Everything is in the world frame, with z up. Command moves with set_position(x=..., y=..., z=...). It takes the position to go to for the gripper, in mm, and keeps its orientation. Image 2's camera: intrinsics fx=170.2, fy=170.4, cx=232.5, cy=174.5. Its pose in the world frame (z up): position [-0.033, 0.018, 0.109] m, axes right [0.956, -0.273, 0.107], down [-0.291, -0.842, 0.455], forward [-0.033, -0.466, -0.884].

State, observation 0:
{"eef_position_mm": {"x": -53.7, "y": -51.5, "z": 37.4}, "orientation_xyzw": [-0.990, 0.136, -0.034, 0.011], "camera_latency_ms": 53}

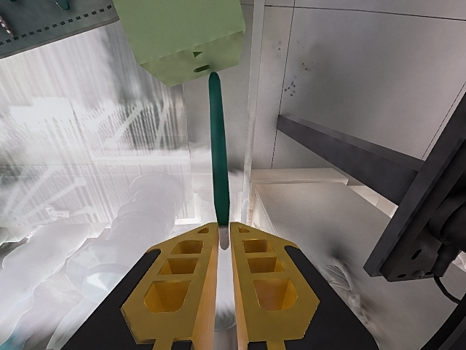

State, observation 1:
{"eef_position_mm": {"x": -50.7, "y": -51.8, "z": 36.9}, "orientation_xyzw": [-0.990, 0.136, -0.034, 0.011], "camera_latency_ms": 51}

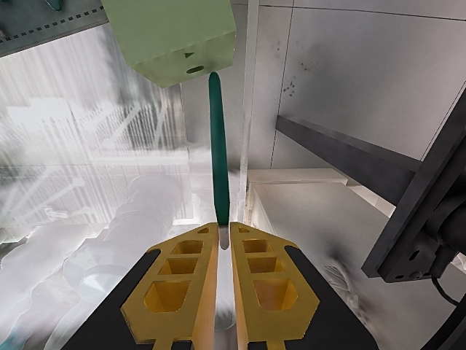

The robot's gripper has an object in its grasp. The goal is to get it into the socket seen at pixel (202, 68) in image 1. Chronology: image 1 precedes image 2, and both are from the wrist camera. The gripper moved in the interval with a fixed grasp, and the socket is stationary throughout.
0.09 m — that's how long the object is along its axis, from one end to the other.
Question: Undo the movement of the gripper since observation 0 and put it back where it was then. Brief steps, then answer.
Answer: Now at {"x": -50.7, "y": -51.8, "z": 36.9}
Move by {"x": -3.0, "y": 0.3, "z": 0.5}
x: -50.7 - 3.0 = -53.7
y: -51.8 + 0.3 = -51.5
z: 36.9 + 0.5 = 37.4
Final answer: set_position(x=-53.7, y=-51.5, z=37.4)
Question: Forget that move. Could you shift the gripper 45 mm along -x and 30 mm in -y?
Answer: set_position(x=-95.7, y=-81.8, z=36.9)
